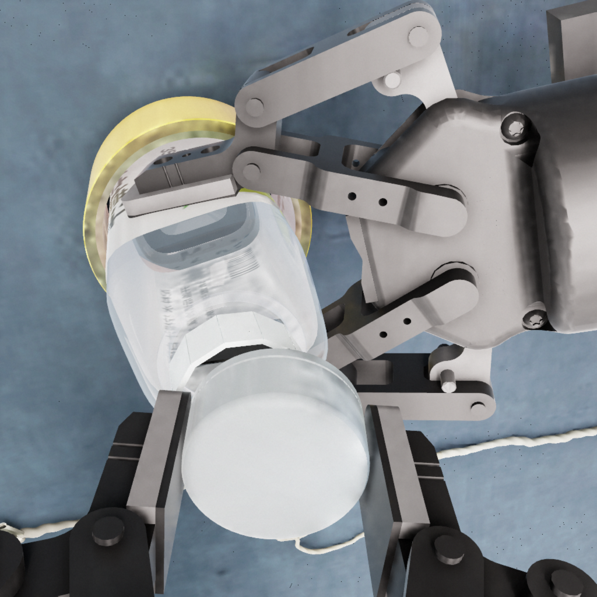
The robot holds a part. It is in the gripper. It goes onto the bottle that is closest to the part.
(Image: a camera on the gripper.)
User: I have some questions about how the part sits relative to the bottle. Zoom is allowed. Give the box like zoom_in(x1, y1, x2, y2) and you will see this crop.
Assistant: zoom_in(120, 277, 440, 597)
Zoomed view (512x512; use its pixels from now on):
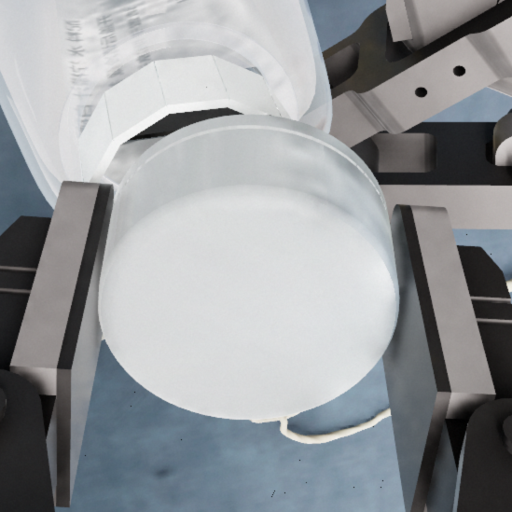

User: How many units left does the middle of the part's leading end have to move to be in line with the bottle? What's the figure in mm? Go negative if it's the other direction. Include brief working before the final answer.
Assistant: Leading end at (249, 230), bottle at (202, 202)
Gap along the axis ≈ 5.9 mm
Pushed straight on, it lands at (241, 207)
Its miss has a component of 36.3 px right
Scale that way ≈ 6.7 px/mm
Offset = 36.3 / 6.7 = 5.4 mm
Answer: 5.4

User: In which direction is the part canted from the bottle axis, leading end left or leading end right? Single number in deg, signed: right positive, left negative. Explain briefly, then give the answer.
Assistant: Leading end at (249, 230)
10 mm back along its center line: (249, 276)
If it were straight, that would be at (263, 271)
The difference has a component of 14.9 px left
At about 7.27 px/mm, that's 14.9 / 7.27 = 2.0 mm
Its tail end leans asin(2.0 / 10) = 12° that way, so its leading end points right
Answer: 12

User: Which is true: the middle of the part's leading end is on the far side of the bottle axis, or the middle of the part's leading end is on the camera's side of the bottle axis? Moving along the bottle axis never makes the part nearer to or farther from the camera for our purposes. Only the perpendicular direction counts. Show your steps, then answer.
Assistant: Leading end at (249, 230), bottle at (202, 202)
Gap along the axis ≈ 5.9 mm
Pushed straight on, it lands at (241, 207)
Its miss has a component of 17.8 px away from the camera
Scale that way ≈ 5.51 px/mm
Offset = 17.8 / 5.51 = 3.2 mm
Answer: far side
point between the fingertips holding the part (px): (249, 269)
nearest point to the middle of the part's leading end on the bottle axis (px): (208, 224)
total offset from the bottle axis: 6.3 mm
